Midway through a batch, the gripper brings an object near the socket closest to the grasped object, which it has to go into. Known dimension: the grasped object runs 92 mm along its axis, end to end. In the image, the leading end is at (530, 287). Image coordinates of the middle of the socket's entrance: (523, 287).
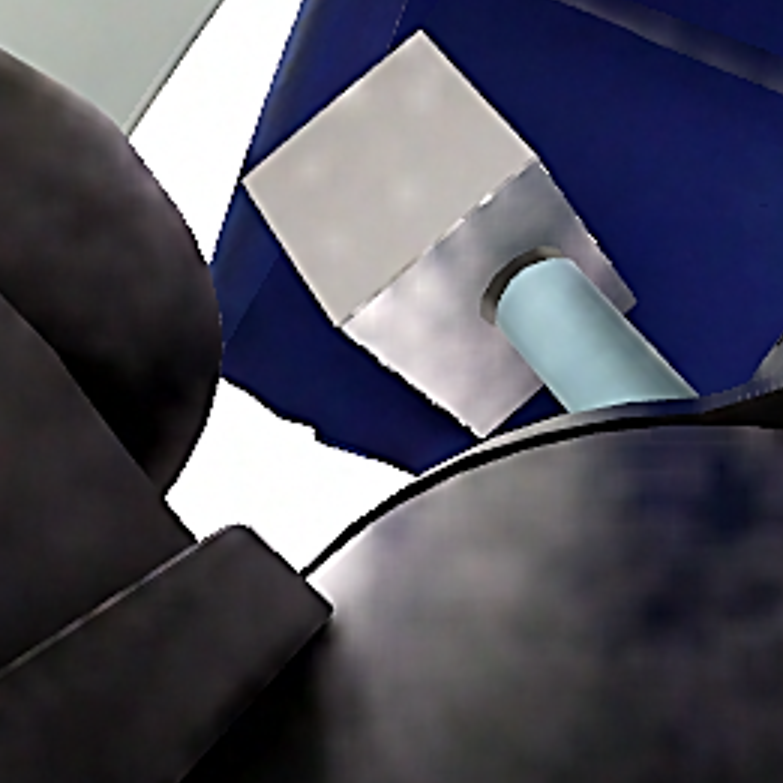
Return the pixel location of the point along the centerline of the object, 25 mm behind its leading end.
(612, 383)
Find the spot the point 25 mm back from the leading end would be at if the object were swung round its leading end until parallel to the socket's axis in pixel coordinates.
(615, 383)
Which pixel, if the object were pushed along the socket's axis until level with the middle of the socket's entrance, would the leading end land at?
(523, 279)
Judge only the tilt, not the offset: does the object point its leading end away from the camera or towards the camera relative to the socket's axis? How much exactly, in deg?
Away, 2 degrees
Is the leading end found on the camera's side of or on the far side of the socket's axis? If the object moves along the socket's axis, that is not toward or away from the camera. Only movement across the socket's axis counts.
Camera's side
